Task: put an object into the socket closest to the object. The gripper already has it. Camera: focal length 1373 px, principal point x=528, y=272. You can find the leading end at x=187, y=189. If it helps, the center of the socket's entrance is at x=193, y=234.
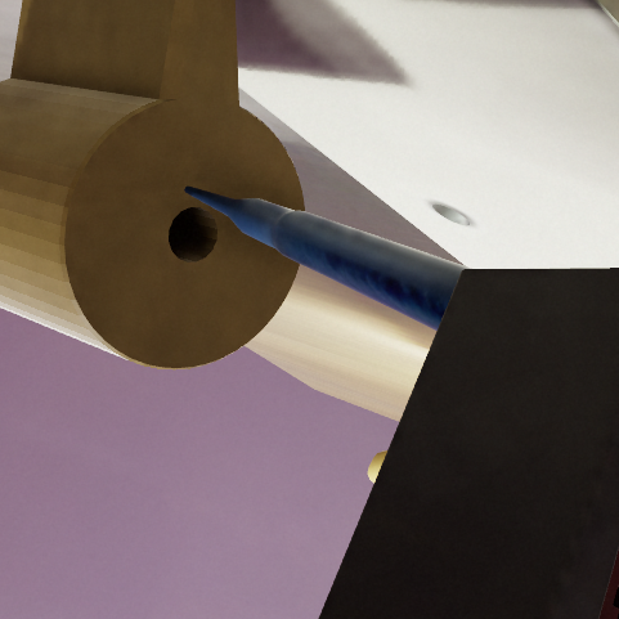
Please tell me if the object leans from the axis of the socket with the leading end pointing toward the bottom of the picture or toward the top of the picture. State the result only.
Up
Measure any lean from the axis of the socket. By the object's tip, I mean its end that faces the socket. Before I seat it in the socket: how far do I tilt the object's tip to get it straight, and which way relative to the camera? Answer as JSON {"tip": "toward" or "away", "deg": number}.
{"tip": "toward", "deg": 2}
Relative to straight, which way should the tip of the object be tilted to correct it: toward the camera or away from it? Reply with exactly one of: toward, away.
toward
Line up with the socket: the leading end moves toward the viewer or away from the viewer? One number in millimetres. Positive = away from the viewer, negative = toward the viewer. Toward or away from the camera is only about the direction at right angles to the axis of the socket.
3.7
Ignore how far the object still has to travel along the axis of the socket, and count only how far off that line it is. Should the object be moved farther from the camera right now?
Yes
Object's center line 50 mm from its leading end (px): x=412, y=282
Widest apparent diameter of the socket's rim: 56 px
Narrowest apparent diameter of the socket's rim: 48 px
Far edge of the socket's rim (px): x=216, y=240
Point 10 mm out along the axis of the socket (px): x=234, y=245
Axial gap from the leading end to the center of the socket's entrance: 1.9 mm
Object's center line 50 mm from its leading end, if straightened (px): x=434, y=245
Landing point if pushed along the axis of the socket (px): x=180, y=187
